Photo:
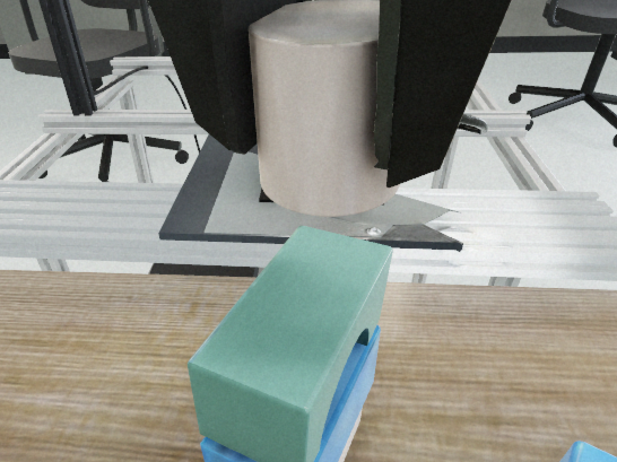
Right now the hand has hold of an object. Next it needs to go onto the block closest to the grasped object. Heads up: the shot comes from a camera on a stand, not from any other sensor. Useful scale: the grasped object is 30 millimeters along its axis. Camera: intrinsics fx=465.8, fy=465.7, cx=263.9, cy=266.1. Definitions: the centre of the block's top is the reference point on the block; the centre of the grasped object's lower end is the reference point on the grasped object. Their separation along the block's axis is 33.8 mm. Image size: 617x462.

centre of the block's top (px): [303, 296]
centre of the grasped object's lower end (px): [329, 177]
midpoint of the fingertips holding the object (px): [326, 134]
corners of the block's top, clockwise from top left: [299, 222], [394, 245], [308, 413], [184, 361]
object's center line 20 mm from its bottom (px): [332, 79]
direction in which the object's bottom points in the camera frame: [0.06, 0.75, 0.65]
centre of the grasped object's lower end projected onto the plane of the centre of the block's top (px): [322, 298]
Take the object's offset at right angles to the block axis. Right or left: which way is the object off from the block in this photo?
It's off to the right.
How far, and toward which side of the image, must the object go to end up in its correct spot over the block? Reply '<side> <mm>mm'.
left 5.0mm
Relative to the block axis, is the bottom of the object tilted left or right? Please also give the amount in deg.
1 deg right
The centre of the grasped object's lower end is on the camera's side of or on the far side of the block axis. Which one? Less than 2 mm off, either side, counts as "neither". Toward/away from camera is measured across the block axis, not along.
neither
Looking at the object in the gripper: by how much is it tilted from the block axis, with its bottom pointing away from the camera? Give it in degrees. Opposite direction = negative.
2
